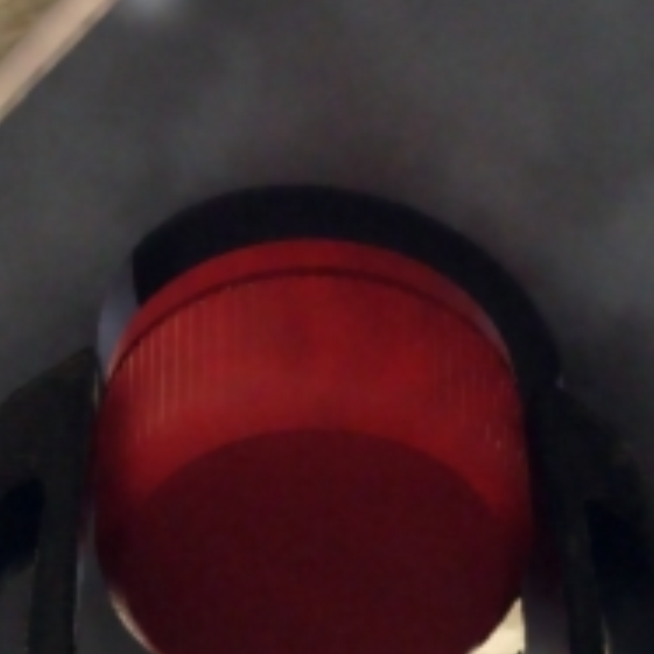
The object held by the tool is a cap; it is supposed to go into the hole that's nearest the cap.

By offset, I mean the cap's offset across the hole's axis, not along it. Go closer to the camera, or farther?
Farther.

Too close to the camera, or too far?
Too close.

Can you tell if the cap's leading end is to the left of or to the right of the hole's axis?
Left

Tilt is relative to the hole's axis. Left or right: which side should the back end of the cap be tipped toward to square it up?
Left
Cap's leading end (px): (310, 404)
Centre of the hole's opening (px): (326, 380)
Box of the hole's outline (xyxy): [99, 184, 564, 554]
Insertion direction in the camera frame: [0.21, -0.51, 0.84]
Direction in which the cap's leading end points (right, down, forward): [0.01, -0.52, 0.85]
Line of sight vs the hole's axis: 41 deg
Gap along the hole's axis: 5 mm
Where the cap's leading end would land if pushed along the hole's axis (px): (322, 361)
